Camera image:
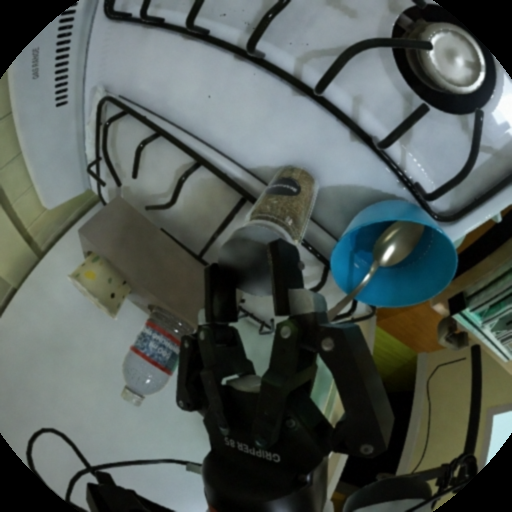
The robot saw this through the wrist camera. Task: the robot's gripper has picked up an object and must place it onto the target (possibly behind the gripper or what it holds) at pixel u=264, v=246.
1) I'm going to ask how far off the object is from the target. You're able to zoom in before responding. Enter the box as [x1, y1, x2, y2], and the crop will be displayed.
[190, 180, 310, 300]
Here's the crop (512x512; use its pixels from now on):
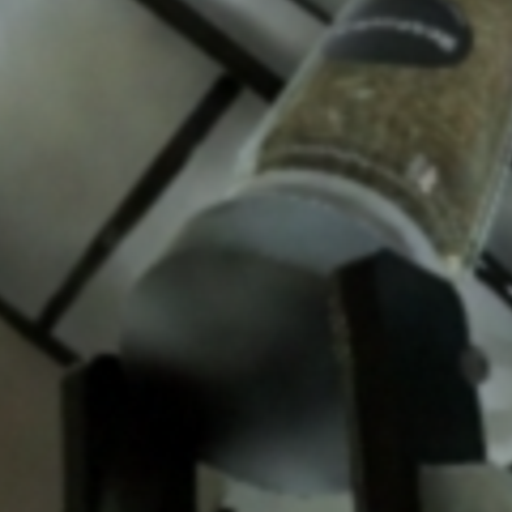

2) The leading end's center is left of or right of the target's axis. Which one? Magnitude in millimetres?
0.4 mm left

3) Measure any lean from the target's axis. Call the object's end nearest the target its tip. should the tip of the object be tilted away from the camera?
no

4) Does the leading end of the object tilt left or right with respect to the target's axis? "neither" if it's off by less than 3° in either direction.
neither
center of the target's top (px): (317, 285)
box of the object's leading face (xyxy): [155, 194, 443, 436]
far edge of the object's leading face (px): (247, 414)
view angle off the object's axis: 43°
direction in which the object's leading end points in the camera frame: [0.32, -0.60, 0.73]
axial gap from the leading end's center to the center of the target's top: 9.1 mm
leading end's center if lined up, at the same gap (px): (296, 327)
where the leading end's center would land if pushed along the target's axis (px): (315, 284)
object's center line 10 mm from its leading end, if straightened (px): (267, 376)
